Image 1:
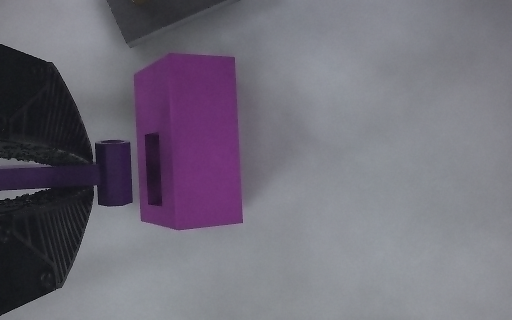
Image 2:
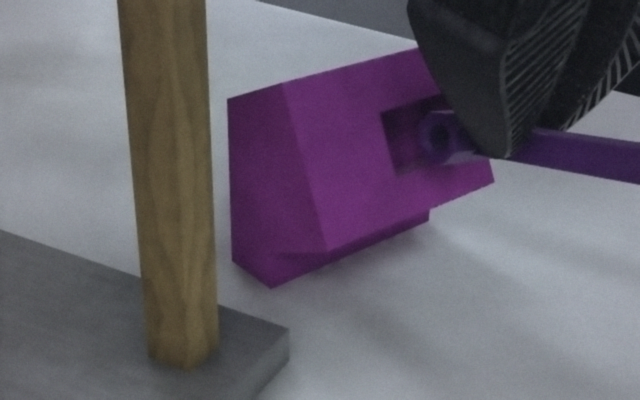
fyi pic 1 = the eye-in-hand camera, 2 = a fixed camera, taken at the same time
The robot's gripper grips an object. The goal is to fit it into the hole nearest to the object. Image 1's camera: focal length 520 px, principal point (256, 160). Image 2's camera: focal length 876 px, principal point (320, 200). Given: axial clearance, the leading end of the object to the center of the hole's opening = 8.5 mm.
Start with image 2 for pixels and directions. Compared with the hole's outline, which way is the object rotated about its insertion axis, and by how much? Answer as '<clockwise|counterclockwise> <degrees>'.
clockwise 10
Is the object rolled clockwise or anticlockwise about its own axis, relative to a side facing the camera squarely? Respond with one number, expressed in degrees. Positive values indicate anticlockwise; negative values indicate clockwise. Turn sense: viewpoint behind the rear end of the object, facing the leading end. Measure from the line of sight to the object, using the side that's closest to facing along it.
10
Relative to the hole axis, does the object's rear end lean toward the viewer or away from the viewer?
Away
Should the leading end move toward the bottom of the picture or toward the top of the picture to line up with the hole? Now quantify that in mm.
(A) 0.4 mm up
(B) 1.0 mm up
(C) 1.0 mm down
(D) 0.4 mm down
B
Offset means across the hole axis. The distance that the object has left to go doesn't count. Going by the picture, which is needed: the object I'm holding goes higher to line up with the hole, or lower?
higher
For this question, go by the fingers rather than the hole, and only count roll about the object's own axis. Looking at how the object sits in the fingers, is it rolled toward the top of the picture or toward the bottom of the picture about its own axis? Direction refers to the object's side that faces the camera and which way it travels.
Up
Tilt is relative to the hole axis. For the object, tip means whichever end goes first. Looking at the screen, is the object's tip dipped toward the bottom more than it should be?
No
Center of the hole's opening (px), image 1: (153, 169)
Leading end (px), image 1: (131, 171)
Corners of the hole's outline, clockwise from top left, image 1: (144, 134), (158, 131), (162, 206), (148, 204)
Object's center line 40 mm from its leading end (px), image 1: (20, 177)
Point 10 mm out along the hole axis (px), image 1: (128, 170)
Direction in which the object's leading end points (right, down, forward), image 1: [0.96, -0.04, 0.26]
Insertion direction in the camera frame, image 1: [0.87, -0.04, 0.49]
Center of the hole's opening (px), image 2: (425, 132)
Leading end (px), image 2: (449, 132)
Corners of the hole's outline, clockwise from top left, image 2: (379, 112), (453, 89), (468, 150), (395, 177)
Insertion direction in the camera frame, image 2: [-0.59, 0.06, 0.81]
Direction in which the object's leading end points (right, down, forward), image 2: [-0.63, -0.18, 0.75]
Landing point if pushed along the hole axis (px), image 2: (427, 135)
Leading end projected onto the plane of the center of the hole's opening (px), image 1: (152, 170)
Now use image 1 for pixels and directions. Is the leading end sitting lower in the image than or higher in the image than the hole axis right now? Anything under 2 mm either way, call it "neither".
neither
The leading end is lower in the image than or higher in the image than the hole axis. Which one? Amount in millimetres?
Lower, 0.4 mm
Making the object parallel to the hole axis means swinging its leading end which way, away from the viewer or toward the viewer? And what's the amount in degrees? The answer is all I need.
Away, 14 deg
